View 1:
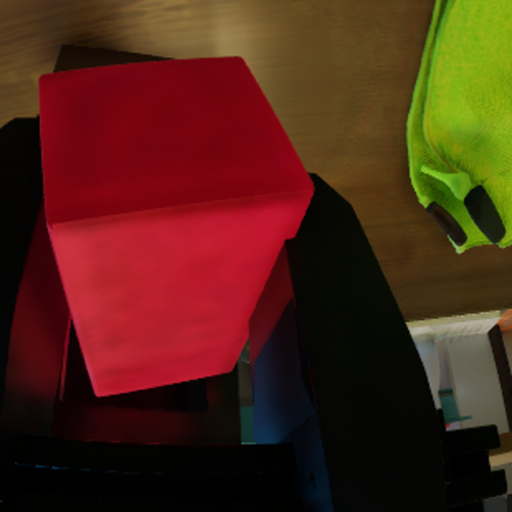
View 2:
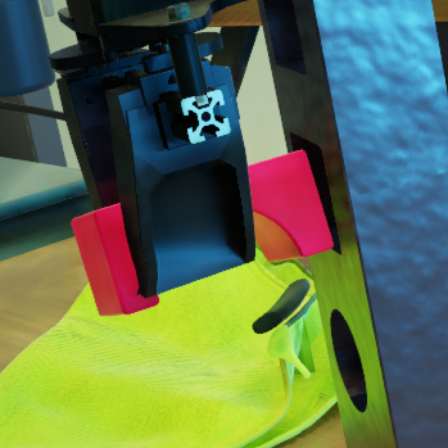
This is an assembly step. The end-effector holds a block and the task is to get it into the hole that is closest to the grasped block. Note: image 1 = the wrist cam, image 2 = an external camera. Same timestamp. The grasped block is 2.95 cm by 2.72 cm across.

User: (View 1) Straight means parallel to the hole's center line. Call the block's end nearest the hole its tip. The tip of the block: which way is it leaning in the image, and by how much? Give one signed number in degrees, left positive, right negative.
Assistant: -7.8°
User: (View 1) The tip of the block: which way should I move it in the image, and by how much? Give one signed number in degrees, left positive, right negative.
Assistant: 7.8°
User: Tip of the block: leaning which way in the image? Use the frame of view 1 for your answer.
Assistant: Right
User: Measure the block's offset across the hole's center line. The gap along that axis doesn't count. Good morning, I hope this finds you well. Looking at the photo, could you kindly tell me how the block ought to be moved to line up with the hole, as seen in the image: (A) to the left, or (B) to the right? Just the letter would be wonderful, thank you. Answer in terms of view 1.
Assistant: A
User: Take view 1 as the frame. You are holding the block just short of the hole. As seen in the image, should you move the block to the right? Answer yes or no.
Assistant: No
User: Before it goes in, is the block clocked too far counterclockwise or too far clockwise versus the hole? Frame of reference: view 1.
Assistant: counterclockwise
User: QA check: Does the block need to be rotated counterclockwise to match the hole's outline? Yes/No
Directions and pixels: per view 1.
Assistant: No
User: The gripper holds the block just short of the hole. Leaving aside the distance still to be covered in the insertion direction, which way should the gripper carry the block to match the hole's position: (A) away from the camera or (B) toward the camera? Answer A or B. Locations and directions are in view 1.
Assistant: B
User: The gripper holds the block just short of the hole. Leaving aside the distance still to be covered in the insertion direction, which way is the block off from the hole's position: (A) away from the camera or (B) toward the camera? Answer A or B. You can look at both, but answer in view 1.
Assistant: A
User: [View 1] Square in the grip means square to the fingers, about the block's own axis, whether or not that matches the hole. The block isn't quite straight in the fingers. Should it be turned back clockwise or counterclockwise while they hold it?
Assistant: It should be turned back clockwise, 13.4 degrees.
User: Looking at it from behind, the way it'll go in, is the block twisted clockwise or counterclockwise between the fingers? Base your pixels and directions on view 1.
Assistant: counterclockwise
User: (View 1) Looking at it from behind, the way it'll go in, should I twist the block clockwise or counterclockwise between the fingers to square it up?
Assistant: clockwise
